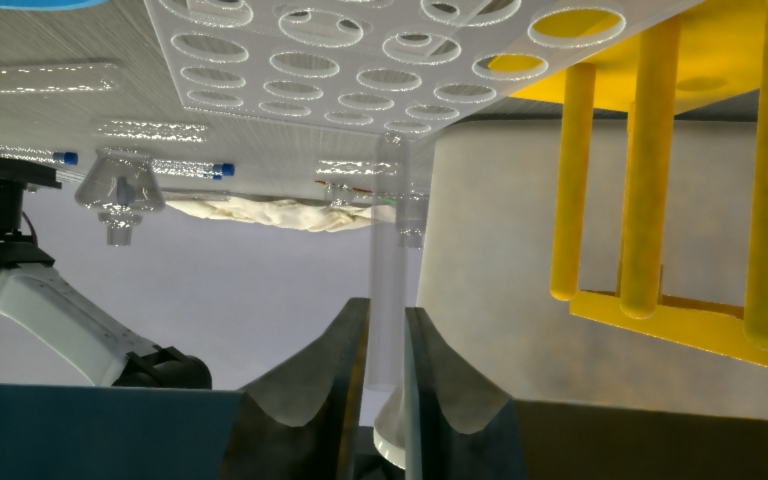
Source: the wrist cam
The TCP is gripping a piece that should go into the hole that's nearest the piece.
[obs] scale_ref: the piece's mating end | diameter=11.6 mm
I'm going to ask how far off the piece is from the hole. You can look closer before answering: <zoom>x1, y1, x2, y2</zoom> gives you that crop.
<zoom>290, 90, 470, 270</zoom>
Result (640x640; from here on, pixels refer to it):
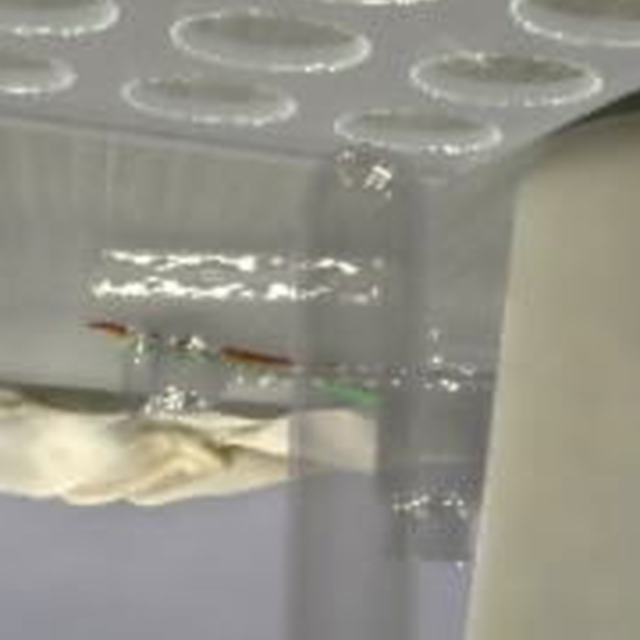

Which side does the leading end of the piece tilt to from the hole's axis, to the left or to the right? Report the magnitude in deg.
2° left

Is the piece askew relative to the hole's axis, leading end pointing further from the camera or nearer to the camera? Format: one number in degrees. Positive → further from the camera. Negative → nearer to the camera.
5

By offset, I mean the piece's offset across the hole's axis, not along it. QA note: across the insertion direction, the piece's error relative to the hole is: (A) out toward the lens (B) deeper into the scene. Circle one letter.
B

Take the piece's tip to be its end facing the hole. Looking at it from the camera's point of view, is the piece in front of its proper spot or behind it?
behind
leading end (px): (367, 146)
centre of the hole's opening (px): (418, 132)
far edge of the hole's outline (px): (416, 151)
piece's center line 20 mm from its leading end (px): (359, 371)
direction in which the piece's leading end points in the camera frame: [0.04, -1.00, 0.09]
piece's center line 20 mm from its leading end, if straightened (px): (352, 374)
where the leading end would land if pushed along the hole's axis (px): (368, 135)
